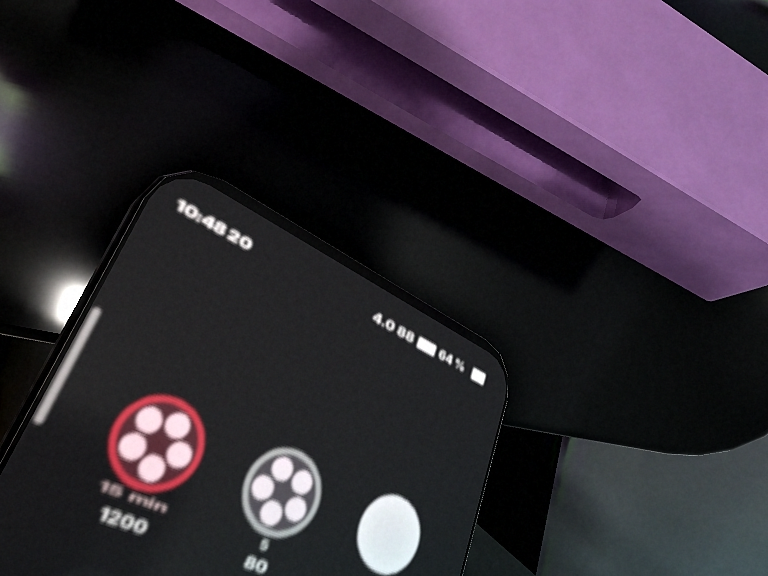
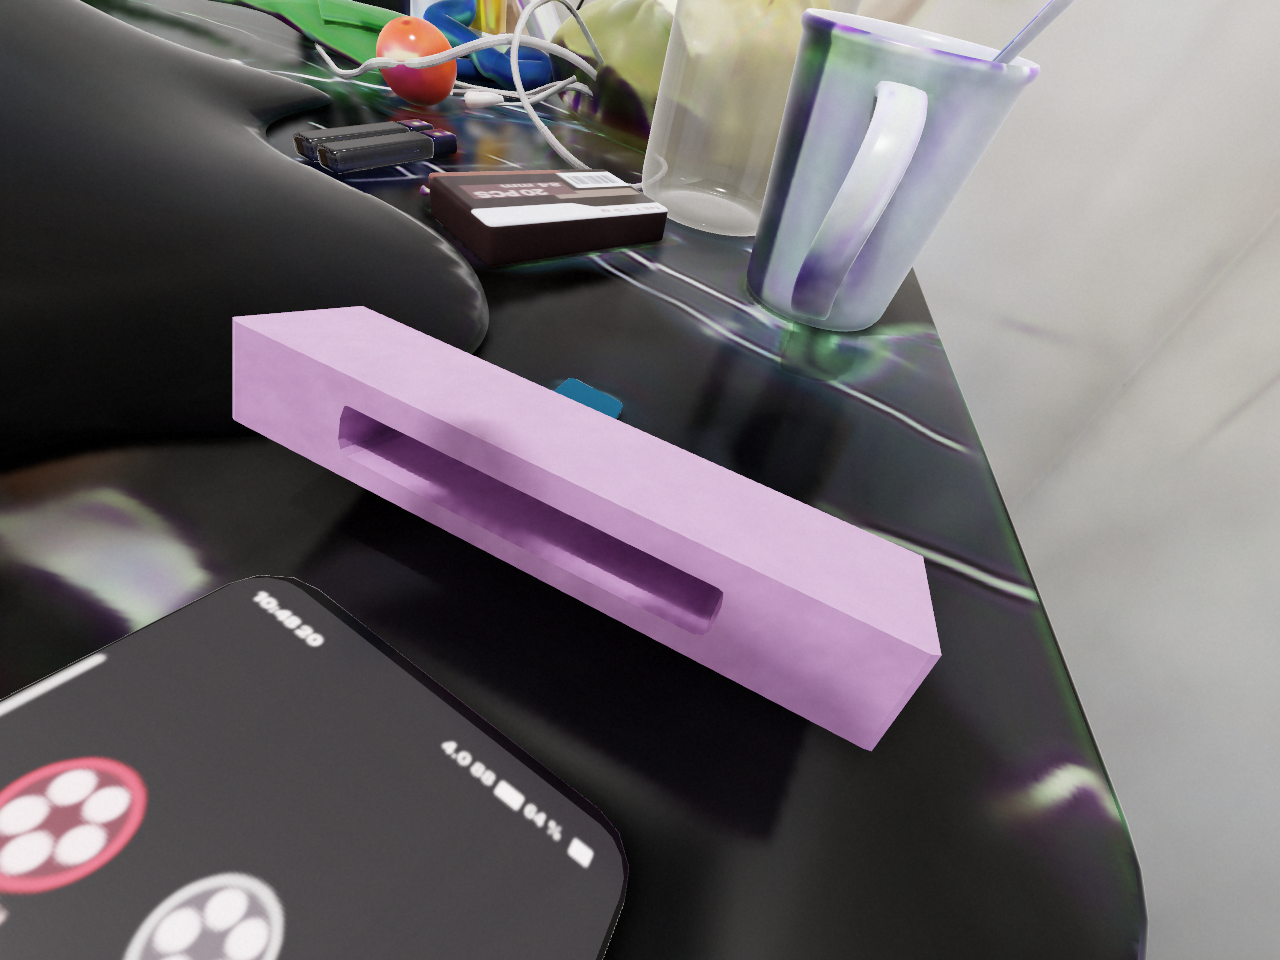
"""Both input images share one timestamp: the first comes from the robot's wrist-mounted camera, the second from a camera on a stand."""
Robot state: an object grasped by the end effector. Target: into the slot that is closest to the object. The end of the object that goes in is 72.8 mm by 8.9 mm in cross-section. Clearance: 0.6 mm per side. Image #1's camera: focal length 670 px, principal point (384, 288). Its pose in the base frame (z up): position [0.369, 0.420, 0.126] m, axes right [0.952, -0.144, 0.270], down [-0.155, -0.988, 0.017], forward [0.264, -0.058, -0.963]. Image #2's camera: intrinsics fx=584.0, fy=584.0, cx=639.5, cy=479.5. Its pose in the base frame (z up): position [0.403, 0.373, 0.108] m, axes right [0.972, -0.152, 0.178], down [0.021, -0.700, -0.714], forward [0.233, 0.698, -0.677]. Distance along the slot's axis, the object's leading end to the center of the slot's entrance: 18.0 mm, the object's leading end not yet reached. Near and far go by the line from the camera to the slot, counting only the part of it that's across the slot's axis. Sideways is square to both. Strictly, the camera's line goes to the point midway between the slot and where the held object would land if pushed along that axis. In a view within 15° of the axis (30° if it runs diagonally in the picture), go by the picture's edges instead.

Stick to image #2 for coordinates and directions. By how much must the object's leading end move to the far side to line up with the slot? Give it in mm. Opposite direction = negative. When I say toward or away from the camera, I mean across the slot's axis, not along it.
-20.0
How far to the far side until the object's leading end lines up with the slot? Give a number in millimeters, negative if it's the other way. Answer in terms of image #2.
-20.0
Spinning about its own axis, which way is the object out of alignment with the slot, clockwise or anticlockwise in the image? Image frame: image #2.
It's out clockwise.
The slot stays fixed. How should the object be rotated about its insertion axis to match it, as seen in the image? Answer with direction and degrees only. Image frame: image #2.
counterclockwise 12 degrees
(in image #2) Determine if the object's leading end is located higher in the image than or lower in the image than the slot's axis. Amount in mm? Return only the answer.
16.1 mm lower
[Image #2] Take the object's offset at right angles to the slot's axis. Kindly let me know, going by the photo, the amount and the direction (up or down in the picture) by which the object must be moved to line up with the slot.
Up, 16.1 mm
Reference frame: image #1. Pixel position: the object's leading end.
(358, 268)
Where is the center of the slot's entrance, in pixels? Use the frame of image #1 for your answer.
(425, 96)
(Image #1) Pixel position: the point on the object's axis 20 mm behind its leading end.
(318, 376)
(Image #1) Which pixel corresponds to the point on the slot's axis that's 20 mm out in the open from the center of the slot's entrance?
(382, 210)
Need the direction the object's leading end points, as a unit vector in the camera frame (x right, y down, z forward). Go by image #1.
[0.31, -0.87, 0.38]
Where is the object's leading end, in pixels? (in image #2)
(450, 706)
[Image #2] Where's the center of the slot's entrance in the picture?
(514, 516)
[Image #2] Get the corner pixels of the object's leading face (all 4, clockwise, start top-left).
(301, 568), (628, 824), (604, 849), (291, 601)
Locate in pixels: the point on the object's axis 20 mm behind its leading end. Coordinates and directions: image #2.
(351, 813)
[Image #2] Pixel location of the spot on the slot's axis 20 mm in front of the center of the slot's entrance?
(436, 572)
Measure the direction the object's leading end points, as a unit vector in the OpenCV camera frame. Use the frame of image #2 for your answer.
[0.34, -0.33, 0.88]
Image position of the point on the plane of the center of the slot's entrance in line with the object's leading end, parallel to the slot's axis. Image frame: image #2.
(512, 641)
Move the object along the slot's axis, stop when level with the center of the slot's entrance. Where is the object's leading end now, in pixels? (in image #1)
(391, 183)
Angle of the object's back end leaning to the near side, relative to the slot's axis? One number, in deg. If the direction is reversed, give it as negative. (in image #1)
0
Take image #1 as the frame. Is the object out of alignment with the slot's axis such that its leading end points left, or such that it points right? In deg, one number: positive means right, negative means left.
0
